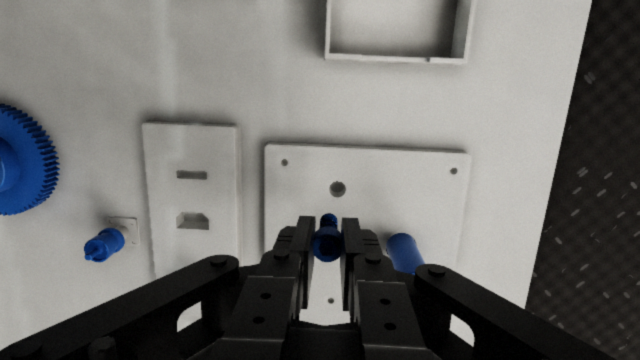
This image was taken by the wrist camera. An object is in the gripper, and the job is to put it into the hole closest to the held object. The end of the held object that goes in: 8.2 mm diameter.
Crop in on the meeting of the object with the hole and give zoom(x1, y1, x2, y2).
zoom(280, 160, 390, 270)
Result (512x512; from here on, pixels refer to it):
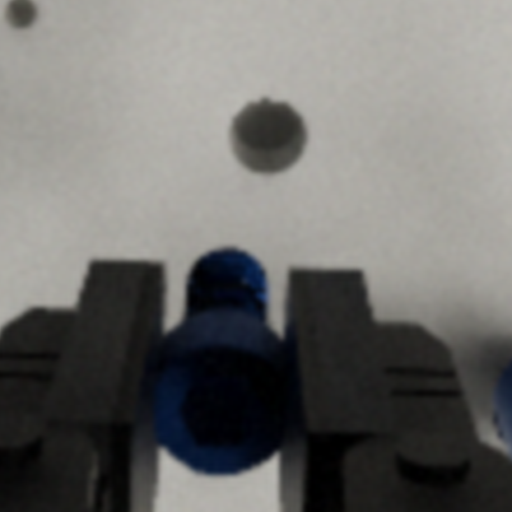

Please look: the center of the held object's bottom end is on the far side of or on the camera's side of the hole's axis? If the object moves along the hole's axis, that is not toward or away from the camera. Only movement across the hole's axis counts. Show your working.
Leading end at (227, 284), hole at (267, 137)
Gap along the axis ≈ 27.2 mm
Pushed straight in, it lands at (229, 197)
Its miss has a component of 59.8 px away from the camera
Scale that way ≈ 8.09 px/mm
Offset = 59.8 / 8.09 = 7.4 mm
Final answer: Far side

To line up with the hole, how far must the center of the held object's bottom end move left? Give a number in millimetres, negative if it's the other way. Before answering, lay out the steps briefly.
Leading end at (227, 284), hole at (267, 137)
Gap along the axis ≈ 27.2 mm
Pushed straight in, it lands at (229, 197)
Its miss has a component of 38.4 px left
Scale that way ≈ 8.51 px/mm
Offset = 38.4 / 8.51 = 4.5 mm
Final answer: -4.5

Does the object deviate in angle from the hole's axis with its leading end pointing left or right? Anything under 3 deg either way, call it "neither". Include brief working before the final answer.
Leading end at (227, 284)
20 mm back along its center line: (223, 370)
If it were straight, that would be at (225, 365)
The difference has a component of 2.3 px left
At about 10.89 px/mm, that's 2.3 / 10.89 = 0.2 mm
Its rear end leans asin(0.2 / 20) = 1° that way, so its leading end points right
Final answer: neither
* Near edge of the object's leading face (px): (226, 246)
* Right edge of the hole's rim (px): (305, 137)
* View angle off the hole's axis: 17 deg
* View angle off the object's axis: 23 deg
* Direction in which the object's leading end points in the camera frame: [0.04, -0.29, 0.96]
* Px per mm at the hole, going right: 8.6
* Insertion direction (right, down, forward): [0.03, -0.27, 0.96]
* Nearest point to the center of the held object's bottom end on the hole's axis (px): (270, 215)
